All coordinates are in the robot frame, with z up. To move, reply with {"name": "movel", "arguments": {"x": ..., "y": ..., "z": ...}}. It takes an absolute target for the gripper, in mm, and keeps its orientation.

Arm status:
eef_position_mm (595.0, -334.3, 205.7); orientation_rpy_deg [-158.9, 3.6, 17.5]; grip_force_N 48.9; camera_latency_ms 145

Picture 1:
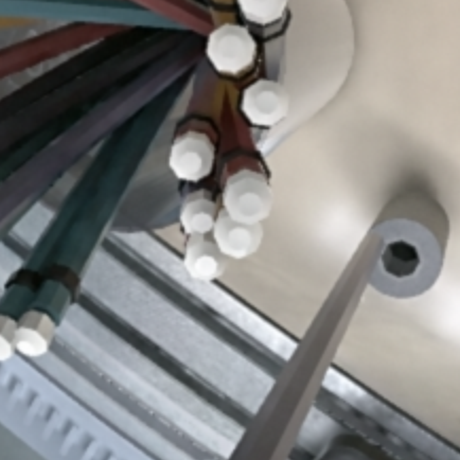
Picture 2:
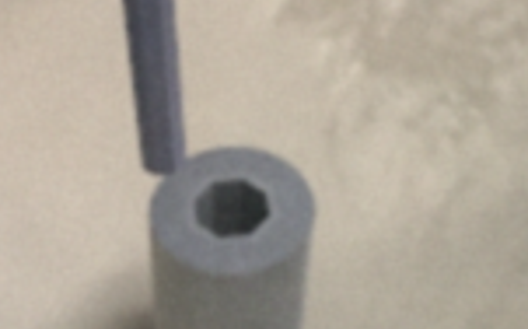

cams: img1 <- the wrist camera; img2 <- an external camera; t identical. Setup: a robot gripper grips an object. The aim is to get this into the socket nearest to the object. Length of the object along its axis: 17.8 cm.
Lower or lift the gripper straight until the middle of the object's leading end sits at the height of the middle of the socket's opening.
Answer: {"name": "movel", "arguments": {"x": 595.0, "y": -334.3, "z": 189.9}}
